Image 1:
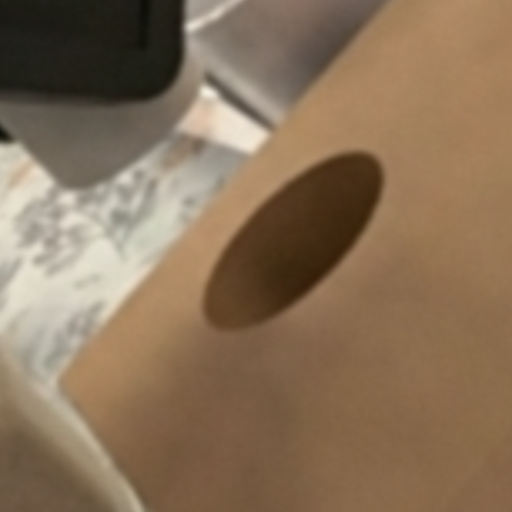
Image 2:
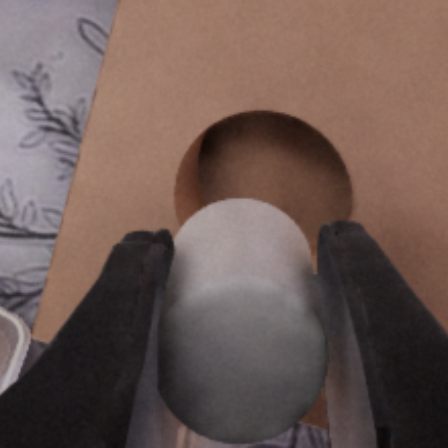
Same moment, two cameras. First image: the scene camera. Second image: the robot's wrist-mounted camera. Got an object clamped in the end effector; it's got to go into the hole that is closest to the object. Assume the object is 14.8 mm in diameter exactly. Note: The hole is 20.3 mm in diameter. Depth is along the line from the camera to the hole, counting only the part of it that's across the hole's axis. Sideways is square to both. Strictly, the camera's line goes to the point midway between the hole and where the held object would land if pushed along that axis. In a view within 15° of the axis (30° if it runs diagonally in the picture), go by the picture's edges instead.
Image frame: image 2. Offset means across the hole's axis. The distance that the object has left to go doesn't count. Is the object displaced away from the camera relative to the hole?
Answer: Yes
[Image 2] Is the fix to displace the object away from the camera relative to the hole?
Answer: No
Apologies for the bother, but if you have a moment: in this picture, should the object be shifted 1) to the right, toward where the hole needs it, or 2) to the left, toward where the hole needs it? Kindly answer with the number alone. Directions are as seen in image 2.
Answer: 2
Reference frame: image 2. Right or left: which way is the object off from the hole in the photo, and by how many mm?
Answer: Right, 1.5 mm
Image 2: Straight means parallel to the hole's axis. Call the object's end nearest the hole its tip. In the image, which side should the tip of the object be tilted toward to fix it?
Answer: Right
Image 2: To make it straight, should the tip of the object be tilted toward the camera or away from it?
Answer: The tip should be tilted 5.5° toward the camera.
